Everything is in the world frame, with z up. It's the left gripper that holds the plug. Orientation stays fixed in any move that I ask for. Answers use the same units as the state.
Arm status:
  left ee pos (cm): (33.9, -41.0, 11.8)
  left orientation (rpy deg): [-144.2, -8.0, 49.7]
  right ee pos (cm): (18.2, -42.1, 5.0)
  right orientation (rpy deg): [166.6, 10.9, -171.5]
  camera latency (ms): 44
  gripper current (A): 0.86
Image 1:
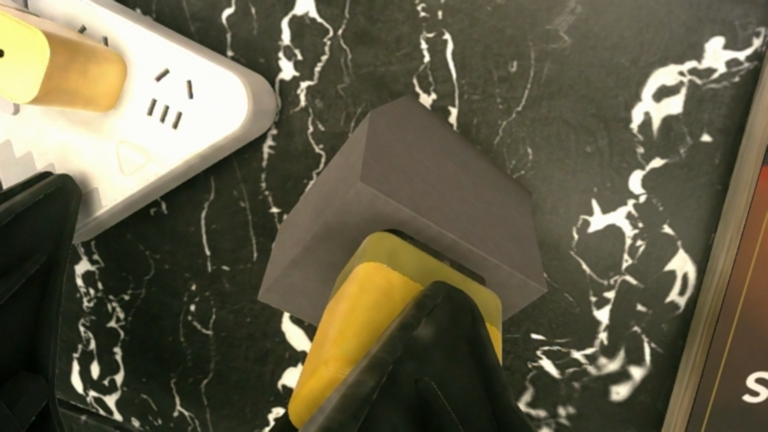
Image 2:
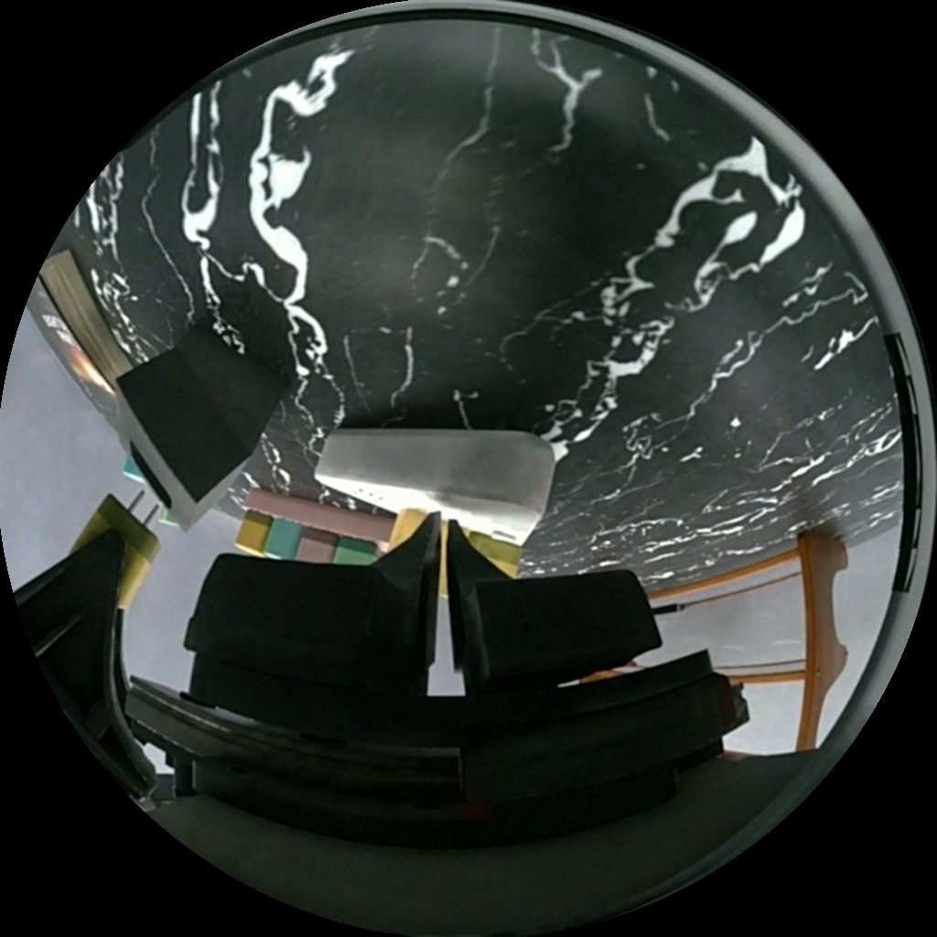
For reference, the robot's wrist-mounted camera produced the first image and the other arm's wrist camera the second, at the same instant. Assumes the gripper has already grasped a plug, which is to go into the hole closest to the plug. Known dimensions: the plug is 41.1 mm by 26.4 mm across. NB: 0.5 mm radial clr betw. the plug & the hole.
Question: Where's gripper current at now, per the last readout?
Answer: 0.86 A
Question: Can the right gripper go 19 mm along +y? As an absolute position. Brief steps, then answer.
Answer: Now at (18.2, -42.1, 5.0)
Move by (0.0, 1.9, 0.0)
x: 18.2 + 0.0 = 18.2
y: -42.1 + 1.9 = -40.2
z: 5.0 + 0.0 = 5.0
=> (18.2, -40.2, 5.0)
